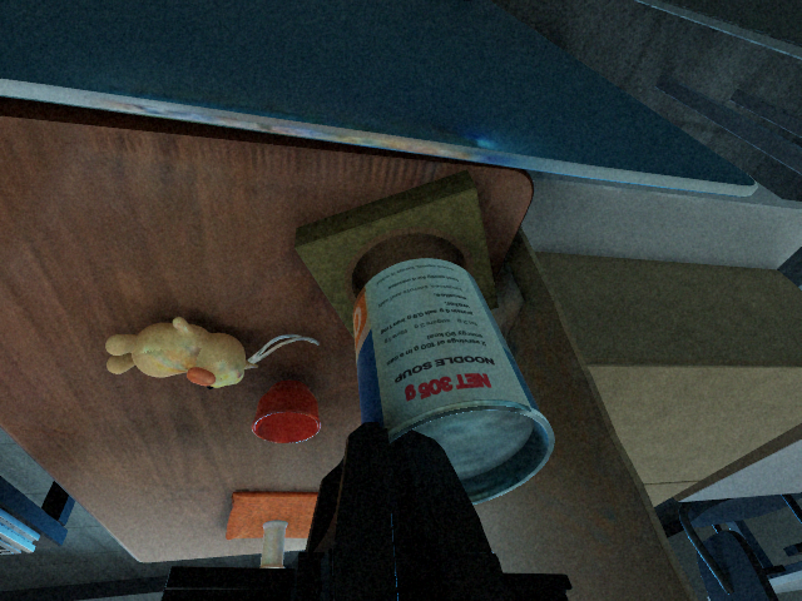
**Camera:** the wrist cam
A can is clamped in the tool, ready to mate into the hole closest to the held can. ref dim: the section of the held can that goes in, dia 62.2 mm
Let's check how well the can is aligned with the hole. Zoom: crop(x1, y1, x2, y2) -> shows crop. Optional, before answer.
crop(270, 160, 660, 550)
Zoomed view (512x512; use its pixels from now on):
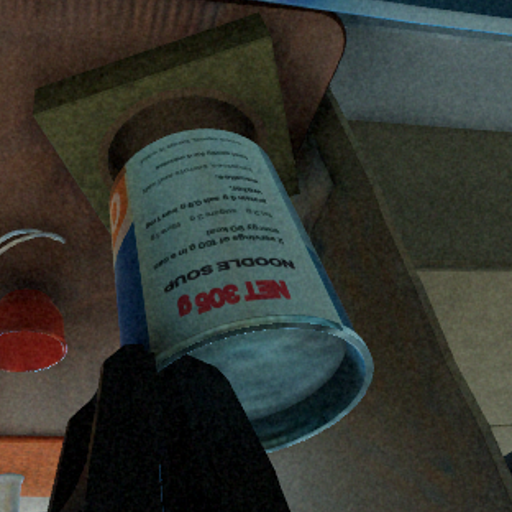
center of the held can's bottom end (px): x=194, y=200
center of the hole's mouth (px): x=184, y=158
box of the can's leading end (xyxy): [109, 128, 276, 259]
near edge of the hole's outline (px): x=171, y=98
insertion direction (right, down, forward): [-0.12, -0.71, 0.70]
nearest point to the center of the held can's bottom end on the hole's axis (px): x=194, y=210
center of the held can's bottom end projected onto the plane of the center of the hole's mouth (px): x=183, y=148
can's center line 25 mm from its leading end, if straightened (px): x=205, y=255

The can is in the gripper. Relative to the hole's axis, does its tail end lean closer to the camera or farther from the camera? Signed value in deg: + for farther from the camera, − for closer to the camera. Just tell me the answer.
-6

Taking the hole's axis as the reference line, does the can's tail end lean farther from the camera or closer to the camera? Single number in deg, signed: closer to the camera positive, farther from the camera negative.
+6

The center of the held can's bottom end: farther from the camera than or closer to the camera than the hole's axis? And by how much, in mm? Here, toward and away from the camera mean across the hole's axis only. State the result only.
6 mm closer

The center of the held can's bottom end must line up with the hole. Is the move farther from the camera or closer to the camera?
farther
